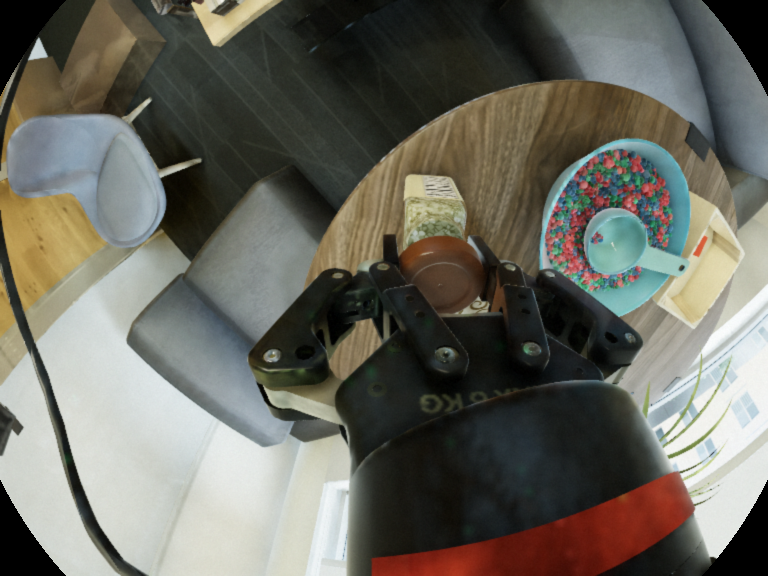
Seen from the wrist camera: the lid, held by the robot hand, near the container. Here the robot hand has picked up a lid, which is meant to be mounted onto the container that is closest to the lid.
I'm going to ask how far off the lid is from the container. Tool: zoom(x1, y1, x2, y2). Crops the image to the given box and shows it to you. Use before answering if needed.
zoom(370, 180, 520, 330)
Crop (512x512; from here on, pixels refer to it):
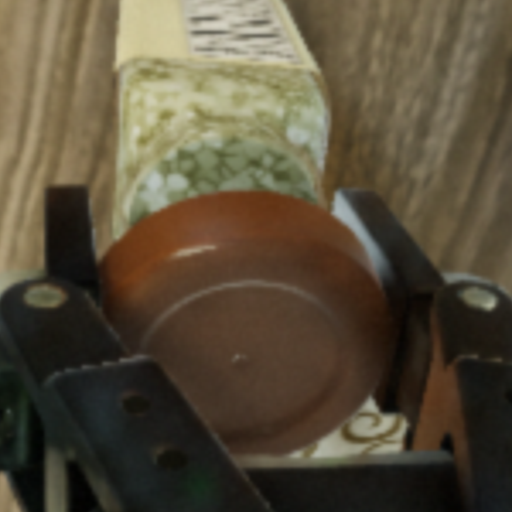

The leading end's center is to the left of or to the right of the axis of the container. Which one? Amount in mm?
1 mm left

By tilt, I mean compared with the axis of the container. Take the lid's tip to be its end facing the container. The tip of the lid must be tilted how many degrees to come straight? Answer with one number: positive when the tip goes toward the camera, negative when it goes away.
-8°

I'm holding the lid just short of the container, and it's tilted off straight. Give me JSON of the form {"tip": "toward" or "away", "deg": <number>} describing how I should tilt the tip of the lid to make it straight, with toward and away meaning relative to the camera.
{"tip": "away", "deg": 8}

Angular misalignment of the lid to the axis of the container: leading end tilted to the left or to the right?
Left

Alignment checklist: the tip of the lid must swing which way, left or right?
right

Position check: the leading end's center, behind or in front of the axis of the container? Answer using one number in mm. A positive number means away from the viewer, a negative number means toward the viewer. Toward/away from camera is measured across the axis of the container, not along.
-1

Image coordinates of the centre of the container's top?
(224, 230)

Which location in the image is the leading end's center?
(231, 314)

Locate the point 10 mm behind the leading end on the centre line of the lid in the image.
(240, 358)

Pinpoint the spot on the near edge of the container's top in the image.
(209, 132)

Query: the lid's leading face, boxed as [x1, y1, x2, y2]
[82, 187, 376, 419]

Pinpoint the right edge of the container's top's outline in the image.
(329, 216)

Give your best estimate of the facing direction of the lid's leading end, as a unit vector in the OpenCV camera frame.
[0.01, -0.67, 0.74]

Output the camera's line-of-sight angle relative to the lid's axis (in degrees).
40

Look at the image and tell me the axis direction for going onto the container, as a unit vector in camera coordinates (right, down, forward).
[0.08, -0.57, 0.82]

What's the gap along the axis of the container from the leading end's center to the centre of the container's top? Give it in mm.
29 mm

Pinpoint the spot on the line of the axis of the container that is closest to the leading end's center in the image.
(237, 318)

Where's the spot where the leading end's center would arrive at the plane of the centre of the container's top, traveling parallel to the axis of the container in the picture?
(219, 226)
